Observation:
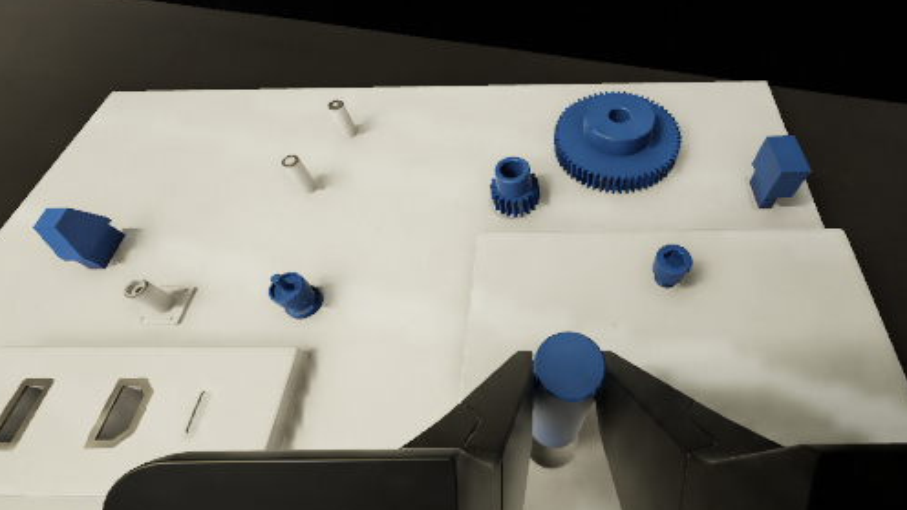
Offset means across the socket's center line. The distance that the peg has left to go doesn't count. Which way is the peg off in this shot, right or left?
It's off to the right.
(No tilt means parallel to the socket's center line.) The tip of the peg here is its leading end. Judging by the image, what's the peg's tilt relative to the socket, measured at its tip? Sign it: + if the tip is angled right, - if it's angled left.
-5°
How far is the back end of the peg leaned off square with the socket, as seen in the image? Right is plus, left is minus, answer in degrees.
5°
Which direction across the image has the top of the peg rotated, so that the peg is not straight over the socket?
Right
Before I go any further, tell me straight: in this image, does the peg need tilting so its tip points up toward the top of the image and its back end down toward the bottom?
Yes
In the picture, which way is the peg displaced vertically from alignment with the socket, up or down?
Up
